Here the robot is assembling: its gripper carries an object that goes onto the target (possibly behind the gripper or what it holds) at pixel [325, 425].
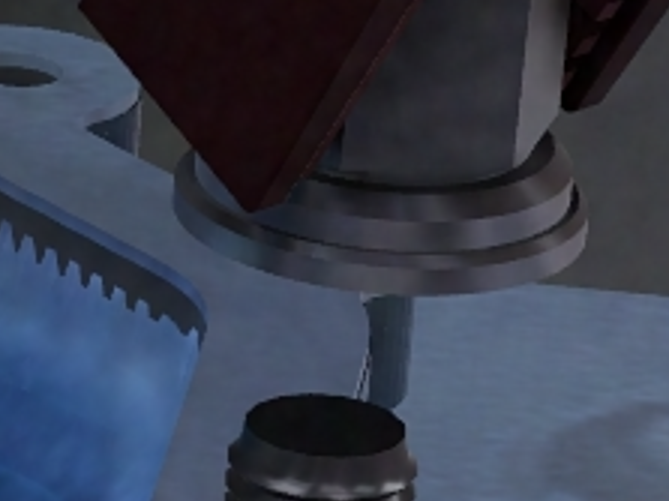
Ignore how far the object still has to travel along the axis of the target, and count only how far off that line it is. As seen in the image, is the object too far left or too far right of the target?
Too far right
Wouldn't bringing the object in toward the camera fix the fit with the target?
Yes
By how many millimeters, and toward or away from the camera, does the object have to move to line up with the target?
5.3 mm toward the camera.
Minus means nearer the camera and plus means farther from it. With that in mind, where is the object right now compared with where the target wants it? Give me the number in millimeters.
+5.3 mm
